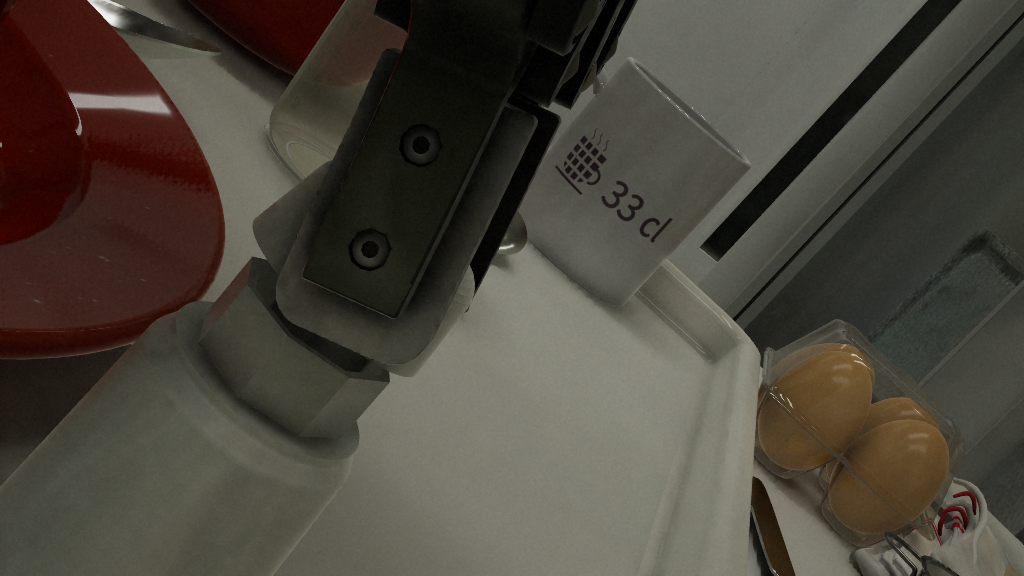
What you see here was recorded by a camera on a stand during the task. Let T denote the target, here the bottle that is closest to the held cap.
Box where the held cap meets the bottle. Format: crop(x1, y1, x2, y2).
crop(170, 160, 470, 460)
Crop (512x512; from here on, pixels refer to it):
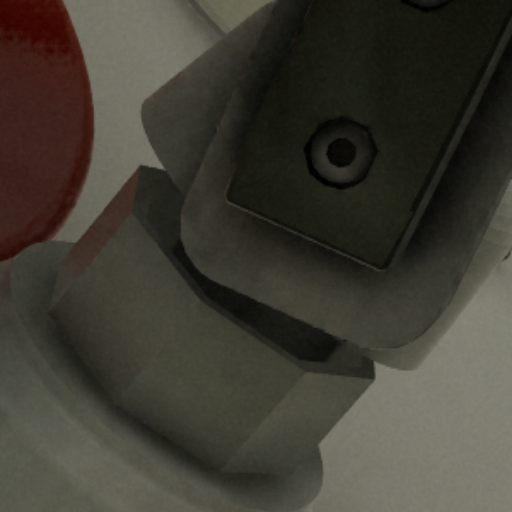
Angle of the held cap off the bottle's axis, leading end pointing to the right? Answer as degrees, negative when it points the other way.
-4
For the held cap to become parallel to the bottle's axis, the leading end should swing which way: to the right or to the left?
right
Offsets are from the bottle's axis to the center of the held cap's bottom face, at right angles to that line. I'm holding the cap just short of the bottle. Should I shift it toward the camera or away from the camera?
I should shift it toward the camera.
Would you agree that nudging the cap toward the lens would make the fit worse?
No
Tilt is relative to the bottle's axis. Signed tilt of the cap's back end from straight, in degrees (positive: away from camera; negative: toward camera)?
+4°
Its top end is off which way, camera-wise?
Away from the camera.
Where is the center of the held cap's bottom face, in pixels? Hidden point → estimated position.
(286, 231)
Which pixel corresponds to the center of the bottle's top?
(257, 271)
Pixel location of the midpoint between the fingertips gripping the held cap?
(347, 271)
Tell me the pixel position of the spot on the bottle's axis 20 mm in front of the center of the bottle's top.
(408, 93)
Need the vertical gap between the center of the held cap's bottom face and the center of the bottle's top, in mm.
2.9
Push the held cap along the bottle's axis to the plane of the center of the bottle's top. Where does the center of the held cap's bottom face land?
(265, 255)
